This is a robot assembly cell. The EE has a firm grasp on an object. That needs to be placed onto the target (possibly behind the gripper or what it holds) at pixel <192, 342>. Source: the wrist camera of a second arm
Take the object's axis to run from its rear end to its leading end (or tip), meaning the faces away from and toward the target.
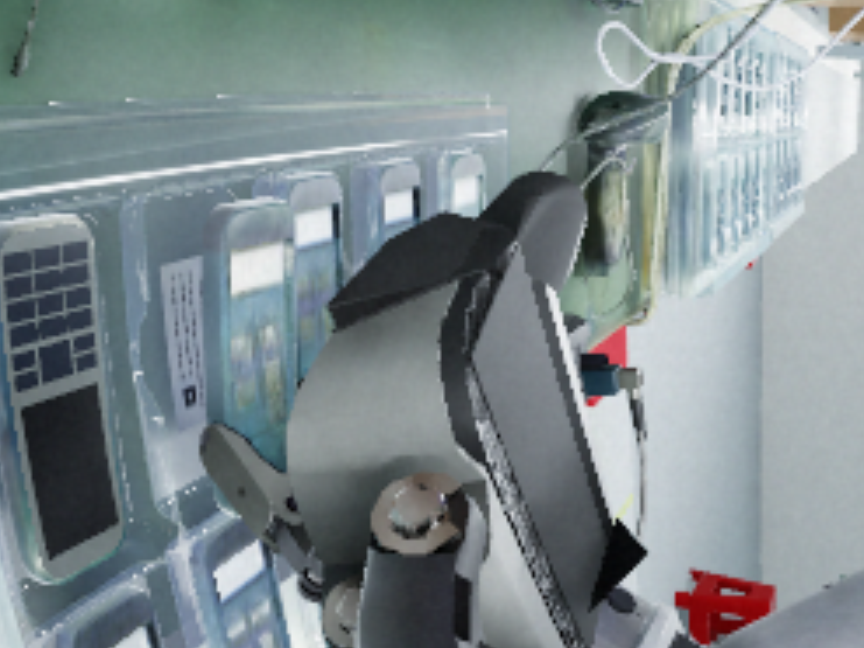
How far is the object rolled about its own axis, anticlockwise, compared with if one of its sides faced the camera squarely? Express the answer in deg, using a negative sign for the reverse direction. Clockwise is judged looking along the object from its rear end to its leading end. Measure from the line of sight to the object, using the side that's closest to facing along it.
21
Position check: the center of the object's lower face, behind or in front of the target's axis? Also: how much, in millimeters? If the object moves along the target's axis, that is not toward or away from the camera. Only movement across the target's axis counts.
Hard to tell from this view: somewhere between 10 mm in front and 1 mm behind. I'd look again from closer, or from another side.
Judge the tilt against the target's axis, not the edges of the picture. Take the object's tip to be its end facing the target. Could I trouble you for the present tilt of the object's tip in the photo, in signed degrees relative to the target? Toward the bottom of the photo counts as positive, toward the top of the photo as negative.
-4°
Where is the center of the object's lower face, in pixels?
(240, 355)
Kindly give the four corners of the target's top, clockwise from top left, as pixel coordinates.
(159, 265), (209, 252), (225, 410), (178, 433)
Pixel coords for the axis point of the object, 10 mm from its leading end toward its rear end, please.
(258, 359)
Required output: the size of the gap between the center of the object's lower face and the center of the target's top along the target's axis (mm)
32 mm
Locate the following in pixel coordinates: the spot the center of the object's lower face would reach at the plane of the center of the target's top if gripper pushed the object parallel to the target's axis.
(185, 347)
